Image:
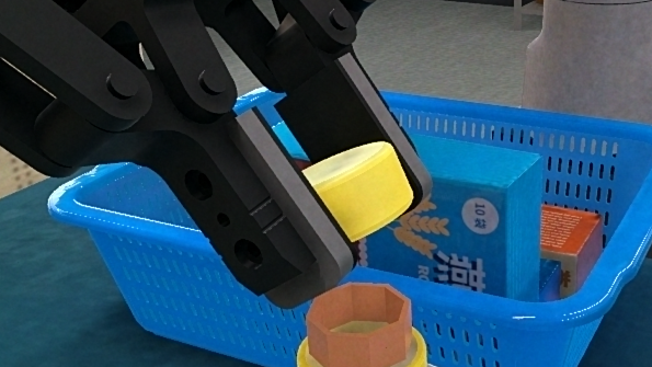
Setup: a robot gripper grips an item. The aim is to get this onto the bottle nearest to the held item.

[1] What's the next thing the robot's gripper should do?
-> Tilt the item's rear end 20° right and 13° toward the camera, pivoting on its leading end. Then push it straight on.
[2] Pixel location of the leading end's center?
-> [353, 225]
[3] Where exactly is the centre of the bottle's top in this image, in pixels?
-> [358, 308]
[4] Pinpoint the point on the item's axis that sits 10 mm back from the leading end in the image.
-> [334, 184]
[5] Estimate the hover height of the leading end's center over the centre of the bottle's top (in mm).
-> 21.3 mm
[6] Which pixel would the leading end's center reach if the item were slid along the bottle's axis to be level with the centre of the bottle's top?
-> [359, 309]
